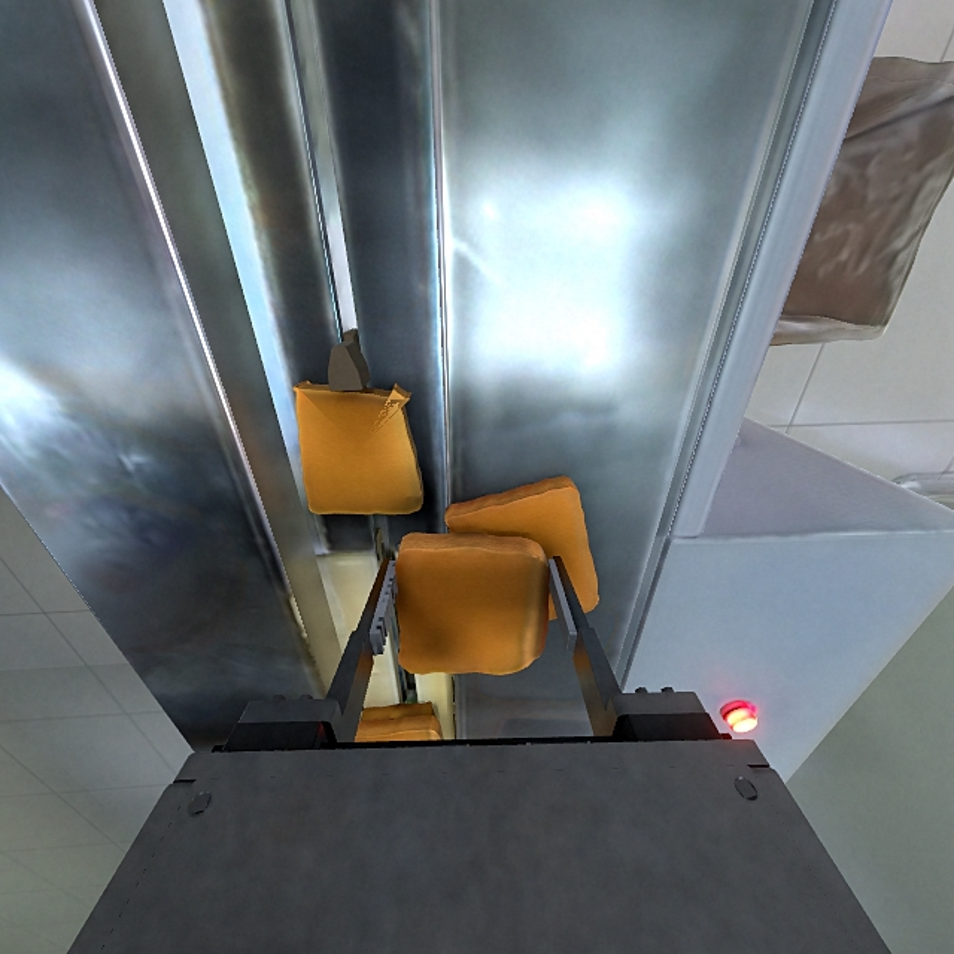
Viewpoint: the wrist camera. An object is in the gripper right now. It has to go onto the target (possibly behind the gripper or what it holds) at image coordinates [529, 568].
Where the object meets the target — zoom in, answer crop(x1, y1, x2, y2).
crop(260, 360, 650, 750)
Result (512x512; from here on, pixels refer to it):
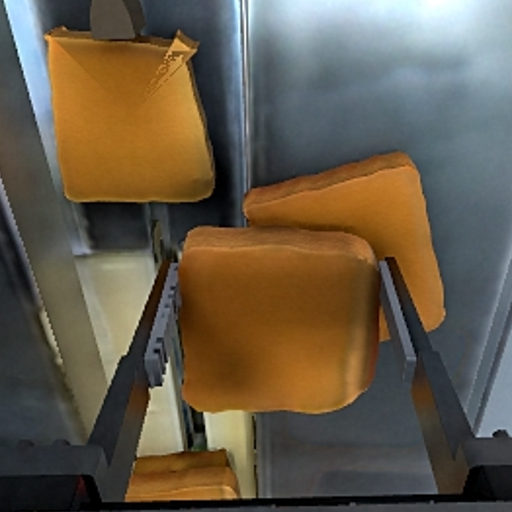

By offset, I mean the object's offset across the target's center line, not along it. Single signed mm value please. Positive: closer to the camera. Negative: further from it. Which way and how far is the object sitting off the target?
-11.1

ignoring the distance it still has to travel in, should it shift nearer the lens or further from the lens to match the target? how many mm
nearer the lens, 11.1 mm

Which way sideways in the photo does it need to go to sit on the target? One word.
right

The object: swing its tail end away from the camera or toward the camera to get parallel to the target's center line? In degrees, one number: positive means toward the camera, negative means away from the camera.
+0.3

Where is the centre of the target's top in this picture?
[354, 273]

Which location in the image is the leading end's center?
[279, 314]

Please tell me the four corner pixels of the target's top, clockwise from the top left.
[239, 209], [423, 160], [449, 327], [300, 362]

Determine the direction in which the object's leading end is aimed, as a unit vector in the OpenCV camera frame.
[-0.02, -0.48, 0.88]

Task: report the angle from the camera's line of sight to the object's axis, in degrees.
47.4°

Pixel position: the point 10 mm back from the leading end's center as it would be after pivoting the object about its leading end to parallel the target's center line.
[280, 333]

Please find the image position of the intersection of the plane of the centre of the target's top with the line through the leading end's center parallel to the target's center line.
[279, 305]

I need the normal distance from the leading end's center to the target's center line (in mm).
35.1 mm
